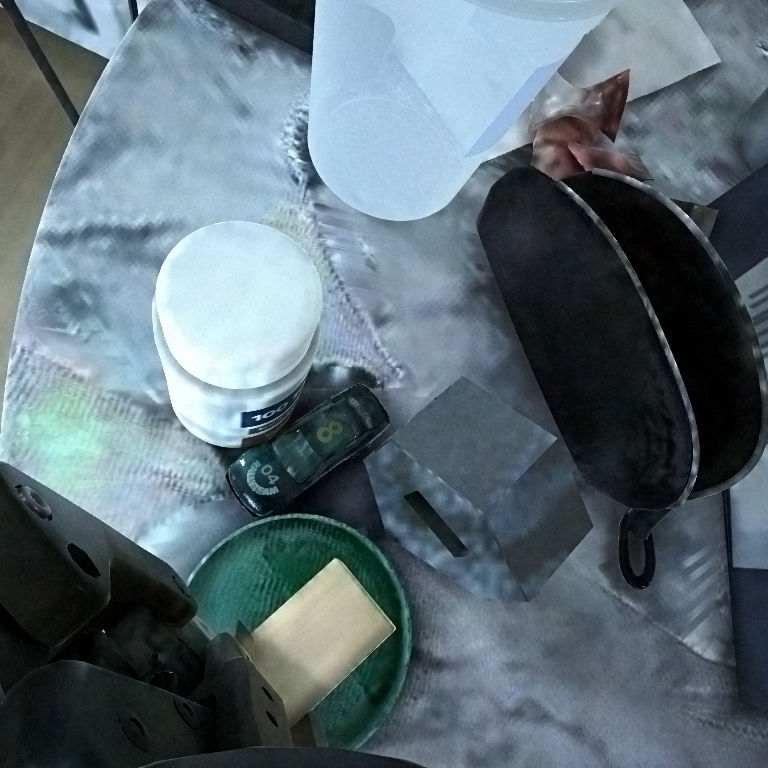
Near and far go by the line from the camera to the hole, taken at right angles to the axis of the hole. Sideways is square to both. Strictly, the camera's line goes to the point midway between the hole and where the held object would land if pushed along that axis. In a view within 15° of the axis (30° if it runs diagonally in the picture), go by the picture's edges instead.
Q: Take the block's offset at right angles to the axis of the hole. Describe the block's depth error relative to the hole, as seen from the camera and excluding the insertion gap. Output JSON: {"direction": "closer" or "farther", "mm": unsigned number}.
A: {"direction": "closer", "mm": 10.5}
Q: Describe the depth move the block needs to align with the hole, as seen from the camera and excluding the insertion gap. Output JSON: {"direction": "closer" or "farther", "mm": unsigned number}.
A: {"direction": "farther", "mm": 10.5}
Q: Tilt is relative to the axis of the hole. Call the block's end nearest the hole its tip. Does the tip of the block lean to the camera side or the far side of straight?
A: It leans to the camera side, by 11°.
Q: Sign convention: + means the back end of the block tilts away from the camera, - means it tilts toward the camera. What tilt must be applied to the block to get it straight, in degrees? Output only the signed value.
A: -11
